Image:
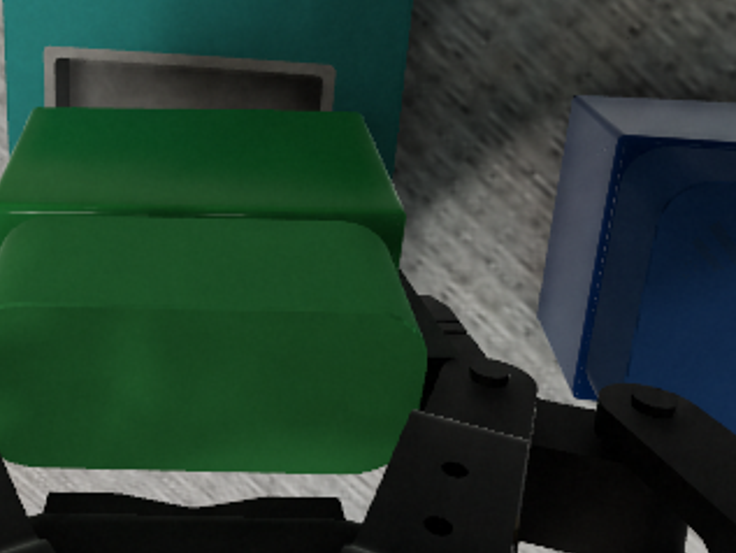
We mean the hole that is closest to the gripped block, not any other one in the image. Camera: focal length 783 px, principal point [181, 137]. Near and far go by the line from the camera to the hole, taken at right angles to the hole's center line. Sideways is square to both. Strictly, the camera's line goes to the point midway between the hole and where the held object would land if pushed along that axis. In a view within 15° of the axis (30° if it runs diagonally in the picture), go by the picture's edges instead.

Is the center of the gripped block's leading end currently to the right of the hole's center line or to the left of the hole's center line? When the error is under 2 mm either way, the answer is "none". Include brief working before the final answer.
Leading end at [194, 249], hole at [180, 194]
Gap along the axis ≈ 31.5 mm
Pushed straight in, it lands at [218, 196]
Its miss has a component of 34.3 px right
Scale that way ≈ 4.07 px/mm
Offset = 34.3 / 4.07 = 8.4 mm
Final answer: Right
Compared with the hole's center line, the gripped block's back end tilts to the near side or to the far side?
Far side
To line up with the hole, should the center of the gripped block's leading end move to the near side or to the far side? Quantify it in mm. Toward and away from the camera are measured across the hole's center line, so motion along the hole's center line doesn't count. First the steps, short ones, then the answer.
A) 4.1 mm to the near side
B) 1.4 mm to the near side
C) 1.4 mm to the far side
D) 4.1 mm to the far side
Leading end at [194, 249], hole at [180, 194]
Gap along the axis ≈ 31.5 mm
Pushed straight in, it lands at [218, 196]
Its miss has a component of 15.5 px to the near side
Scale that way ≈ 3.74 px/mm
Offset = 15.5 / 3.74 = 4.1 mm
Final answer: D
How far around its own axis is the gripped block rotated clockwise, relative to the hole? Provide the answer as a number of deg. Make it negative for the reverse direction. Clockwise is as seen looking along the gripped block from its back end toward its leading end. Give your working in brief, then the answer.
Across its leading end, its midline runs from [41, 247] to [347, 252]
Matched to the hole, that would run from [41, 246] to [347, 253]
So it's rolled about 0°
Final answer: 0
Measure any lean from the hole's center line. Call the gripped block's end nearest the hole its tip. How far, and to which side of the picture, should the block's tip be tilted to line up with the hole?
13° to the right
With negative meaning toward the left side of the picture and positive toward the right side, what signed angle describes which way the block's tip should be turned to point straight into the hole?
+13°
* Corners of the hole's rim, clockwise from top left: [54, 56], [323, 75], [302, 326], [58, 295]
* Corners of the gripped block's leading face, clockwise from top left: [30, 106], [363, 111], [333, 372], [50, 366]
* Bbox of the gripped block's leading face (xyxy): [30, 106, 363, 372]
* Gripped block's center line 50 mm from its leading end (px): [192, 435]
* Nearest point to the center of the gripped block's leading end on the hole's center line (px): [150, 246]
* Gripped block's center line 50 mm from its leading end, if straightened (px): [130, 391]
